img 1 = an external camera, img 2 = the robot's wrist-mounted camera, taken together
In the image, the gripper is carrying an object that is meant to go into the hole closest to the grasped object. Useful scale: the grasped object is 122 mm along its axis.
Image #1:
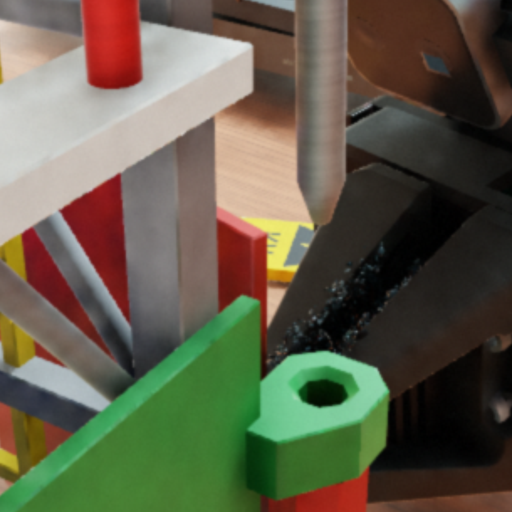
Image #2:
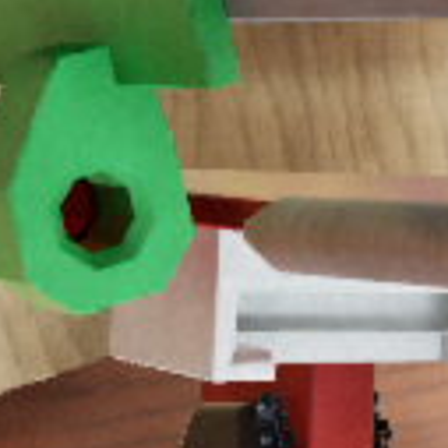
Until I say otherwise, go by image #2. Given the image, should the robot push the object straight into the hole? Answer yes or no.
No. Move the object 1.6 mm closer to the camera. Then guide it straight in.
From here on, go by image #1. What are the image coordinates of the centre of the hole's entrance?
(323, 386)
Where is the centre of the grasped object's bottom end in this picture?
(320, 222)
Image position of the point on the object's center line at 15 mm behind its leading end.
(320, 112)
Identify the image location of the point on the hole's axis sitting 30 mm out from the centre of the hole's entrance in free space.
(329, 189)
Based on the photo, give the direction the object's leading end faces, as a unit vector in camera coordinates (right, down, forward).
[0.05, 0.85, 0.53]
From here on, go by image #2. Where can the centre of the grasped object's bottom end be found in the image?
(253, 231)
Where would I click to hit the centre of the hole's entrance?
(103, 212)
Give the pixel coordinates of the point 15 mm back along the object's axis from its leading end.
(350, 238)
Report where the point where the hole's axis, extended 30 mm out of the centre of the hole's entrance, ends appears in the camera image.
(267, 233)
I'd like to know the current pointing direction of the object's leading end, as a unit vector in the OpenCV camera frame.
[-0.53, 0.00, 0.85]
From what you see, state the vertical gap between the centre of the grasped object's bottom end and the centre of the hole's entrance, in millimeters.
24.7
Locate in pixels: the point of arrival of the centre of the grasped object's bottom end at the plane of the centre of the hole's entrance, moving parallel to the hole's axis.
(120, 215)
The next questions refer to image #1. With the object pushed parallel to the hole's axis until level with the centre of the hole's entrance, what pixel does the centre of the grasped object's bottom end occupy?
(316, 381)
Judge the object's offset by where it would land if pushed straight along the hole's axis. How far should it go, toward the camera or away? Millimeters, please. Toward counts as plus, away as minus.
+1.2 mm
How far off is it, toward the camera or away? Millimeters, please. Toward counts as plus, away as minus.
-1.2 mm
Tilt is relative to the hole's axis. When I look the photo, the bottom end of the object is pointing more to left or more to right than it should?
right
